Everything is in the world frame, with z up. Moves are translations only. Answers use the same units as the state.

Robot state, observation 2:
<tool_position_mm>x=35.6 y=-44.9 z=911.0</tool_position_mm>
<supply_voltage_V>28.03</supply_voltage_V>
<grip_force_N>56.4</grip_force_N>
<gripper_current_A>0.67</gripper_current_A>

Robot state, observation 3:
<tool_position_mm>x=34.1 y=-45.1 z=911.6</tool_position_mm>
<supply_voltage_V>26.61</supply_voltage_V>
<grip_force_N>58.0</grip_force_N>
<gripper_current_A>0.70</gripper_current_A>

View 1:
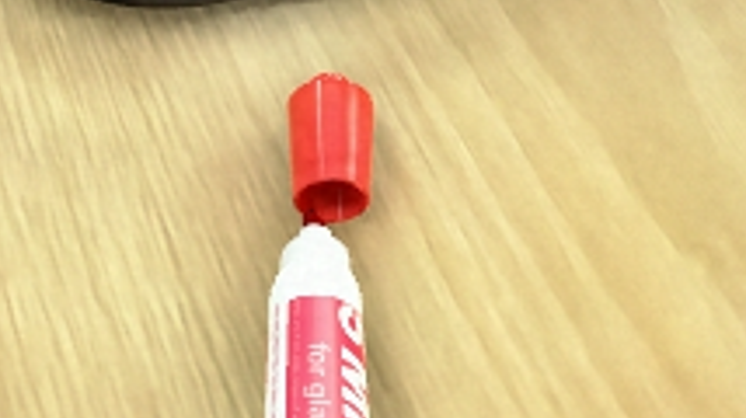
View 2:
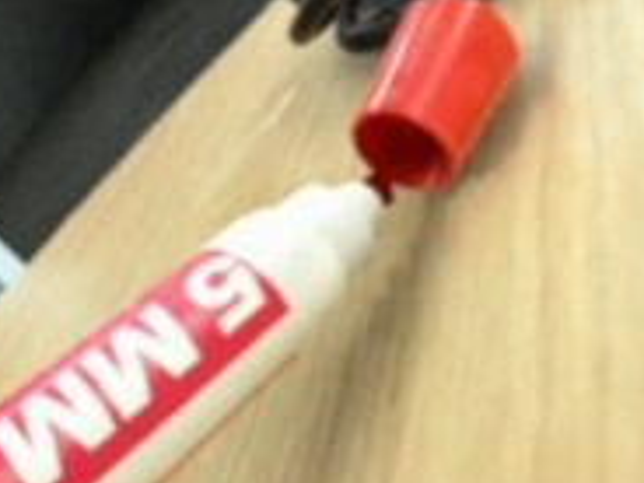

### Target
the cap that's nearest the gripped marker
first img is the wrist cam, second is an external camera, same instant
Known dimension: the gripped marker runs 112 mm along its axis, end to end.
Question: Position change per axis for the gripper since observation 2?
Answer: x=-1.5 y=-0.2 z=0.6
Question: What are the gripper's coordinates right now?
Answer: x=34.1 y=-45.1 z=911.6
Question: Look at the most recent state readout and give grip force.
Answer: 58.0 N
